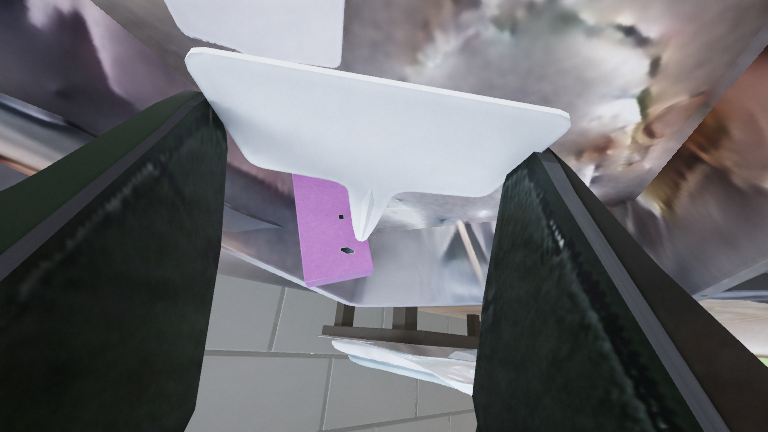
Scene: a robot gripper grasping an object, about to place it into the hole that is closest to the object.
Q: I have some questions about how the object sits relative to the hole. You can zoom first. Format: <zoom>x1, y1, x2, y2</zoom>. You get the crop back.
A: <zoom>320, 180, 420, 280</zoom>
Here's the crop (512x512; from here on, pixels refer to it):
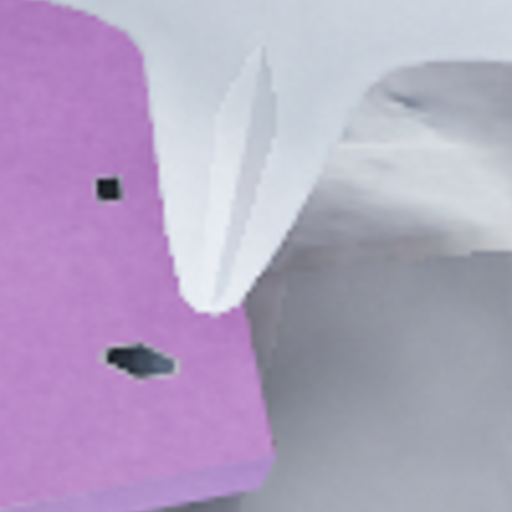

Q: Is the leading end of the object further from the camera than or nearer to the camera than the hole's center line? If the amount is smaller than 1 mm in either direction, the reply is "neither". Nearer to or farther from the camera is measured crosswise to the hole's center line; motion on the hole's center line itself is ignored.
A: neither

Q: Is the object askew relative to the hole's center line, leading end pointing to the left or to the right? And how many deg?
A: 0°

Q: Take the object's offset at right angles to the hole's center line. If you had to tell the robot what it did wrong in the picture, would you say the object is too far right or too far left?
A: I'd say it's too far right.

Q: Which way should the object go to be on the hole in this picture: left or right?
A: left

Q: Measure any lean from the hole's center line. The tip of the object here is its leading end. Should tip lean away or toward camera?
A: toward

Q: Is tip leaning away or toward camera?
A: away

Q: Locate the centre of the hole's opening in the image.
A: (140, 360)

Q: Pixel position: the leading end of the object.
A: (208, 307)

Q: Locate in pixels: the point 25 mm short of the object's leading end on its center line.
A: (224, 231)

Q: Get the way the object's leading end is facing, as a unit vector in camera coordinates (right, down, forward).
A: [-0.13, 0.33, 0.94]

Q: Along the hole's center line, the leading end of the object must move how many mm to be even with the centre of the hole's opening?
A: 23 mm

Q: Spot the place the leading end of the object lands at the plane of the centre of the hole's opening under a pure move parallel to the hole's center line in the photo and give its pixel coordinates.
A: (194, 372)
